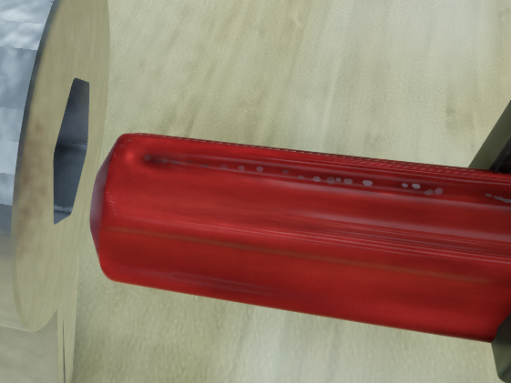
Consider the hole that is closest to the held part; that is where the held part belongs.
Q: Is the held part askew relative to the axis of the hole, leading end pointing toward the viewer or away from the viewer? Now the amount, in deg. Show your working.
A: If it were straight, the held part would be seen about 81° from end-on
It's seen about 81° from end-on
Its tail end leans 81 - 81 = 0°
=> 0°

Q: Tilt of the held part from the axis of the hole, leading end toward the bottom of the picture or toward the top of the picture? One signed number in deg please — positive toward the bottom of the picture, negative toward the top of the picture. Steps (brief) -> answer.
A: Leading end at [93, 200]
50 mm back along its center line: [397, 240]
If it were straight, that would be at [395, 249]
The difference has a component of 9.2 px toward the top of the picture
At about 6.18 px/mm, that's 9.2 / 6.18 = 1.5 mm
Its tail end leans asin(1.5 / 50) = 2° that way, so its leading end points toward the bottom of the picture
=> 2

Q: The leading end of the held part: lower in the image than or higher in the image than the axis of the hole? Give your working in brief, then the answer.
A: Leading end at [93, 200], hole at [72, 150]
Gap along the axis ≈ 6.6 mm
Pushed straight in, it lands at [58, 194]
Its miss has a component of 45.1 px toward the bottom of the picture
Scale that way ≈ 5.37 px/mm
Offset = 45.1 / 5.37 = 8.4 mm
=> Lower

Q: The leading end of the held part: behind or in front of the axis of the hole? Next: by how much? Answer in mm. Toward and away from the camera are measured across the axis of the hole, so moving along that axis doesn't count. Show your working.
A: Leading end at [93, 200], hole at [72, 150]
Gap along the axis ≈ 6.6 mm
Pushed straight in, it lands at [58, 194]
Its miss has a component of 7.1 px toward the viewer
Scale that way ≈ 1.11 px/mm
Offset = 7.1 / 1.11 = 6.4 mm
=> In front, 6.4 mm
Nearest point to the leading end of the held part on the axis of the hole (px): [106, 155]
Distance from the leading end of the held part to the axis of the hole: 10.6 mm
